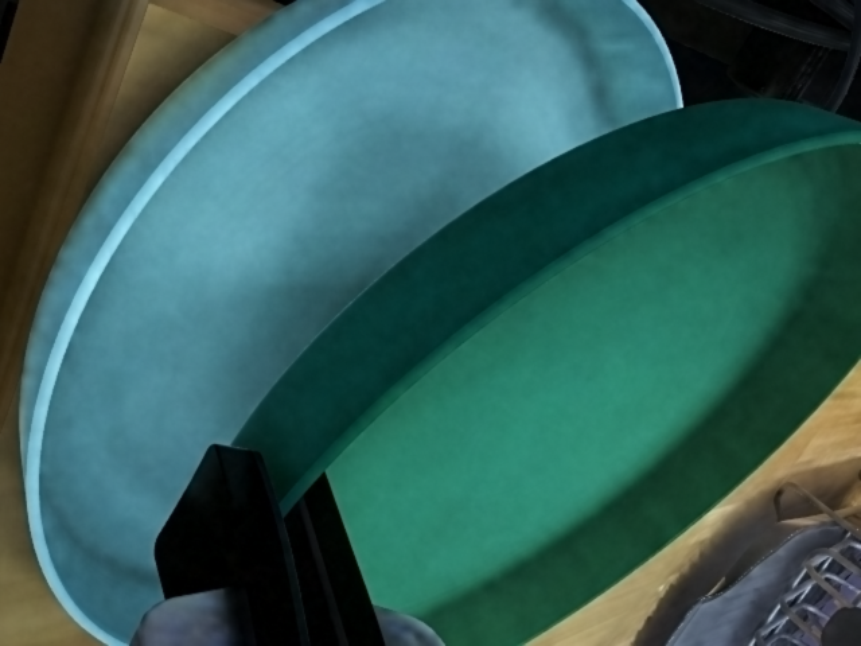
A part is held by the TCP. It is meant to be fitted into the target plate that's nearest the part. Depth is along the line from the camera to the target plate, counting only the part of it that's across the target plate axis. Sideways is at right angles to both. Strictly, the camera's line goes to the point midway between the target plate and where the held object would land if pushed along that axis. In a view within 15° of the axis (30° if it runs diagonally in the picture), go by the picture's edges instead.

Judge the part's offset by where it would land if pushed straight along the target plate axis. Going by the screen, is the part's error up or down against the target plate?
The error is up on the screen.
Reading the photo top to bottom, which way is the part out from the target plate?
Toward the top
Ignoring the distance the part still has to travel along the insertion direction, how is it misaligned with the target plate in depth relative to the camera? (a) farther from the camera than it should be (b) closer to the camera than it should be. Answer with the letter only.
a
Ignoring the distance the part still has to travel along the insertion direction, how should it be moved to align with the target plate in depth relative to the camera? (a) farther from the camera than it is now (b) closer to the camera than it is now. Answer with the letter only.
b
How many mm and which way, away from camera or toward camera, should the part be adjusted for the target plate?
10.8 mm toward the camera.
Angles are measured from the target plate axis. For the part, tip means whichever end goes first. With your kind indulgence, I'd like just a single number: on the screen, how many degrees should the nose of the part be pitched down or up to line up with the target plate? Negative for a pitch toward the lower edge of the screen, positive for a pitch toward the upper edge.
-12°
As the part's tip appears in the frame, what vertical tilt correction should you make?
Tip tilted down
